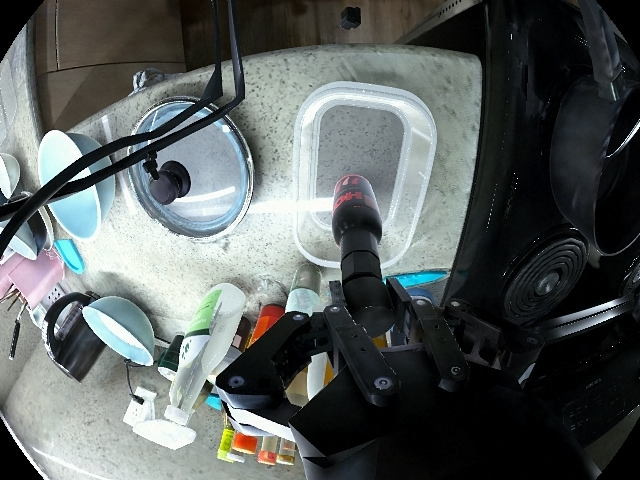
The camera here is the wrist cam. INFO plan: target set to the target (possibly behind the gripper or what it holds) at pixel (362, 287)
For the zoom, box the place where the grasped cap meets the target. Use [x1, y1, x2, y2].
[310, 260, 410, 360]
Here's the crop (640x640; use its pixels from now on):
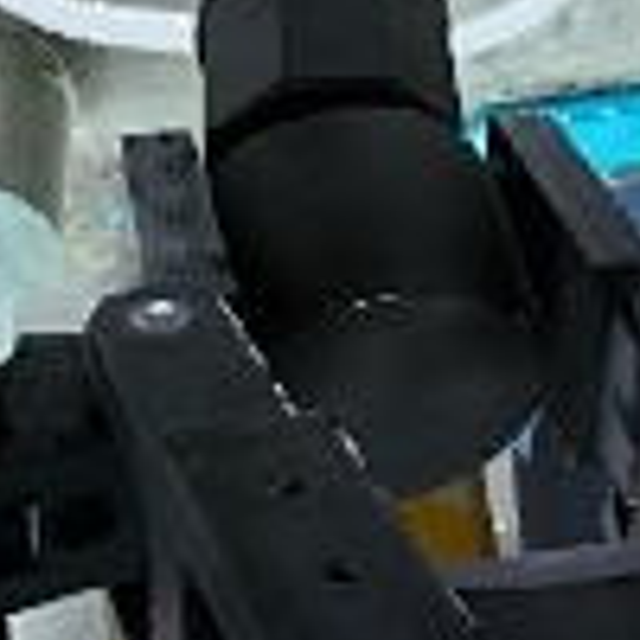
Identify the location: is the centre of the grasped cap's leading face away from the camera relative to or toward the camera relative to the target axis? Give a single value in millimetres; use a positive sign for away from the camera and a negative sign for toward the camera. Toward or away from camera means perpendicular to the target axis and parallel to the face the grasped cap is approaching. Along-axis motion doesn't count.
4.9
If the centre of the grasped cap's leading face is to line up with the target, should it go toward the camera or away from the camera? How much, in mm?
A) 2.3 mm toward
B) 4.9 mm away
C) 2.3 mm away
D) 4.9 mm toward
D
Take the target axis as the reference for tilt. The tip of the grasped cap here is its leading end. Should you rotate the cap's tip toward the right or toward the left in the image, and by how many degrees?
Toward the right, 7°
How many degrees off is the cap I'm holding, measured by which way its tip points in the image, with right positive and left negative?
-7°
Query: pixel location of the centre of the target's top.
(333, 173)
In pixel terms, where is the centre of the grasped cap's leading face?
(337, 228)
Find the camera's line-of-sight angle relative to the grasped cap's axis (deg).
45
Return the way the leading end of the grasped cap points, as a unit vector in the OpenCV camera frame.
[-0.04, -0.52, 0.86]
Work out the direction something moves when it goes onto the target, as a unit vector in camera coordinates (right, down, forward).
[0.08, -0.55, 0.83]
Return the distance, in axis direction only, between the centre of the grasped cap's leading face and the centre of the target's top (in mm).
3.3
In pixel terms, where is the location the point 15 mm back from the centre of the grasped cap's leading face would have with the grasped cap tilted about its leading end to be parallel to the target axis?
(344, 336)
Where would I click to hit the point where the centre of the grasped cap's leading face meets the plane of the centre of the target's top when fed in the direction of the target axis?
(336, 205)
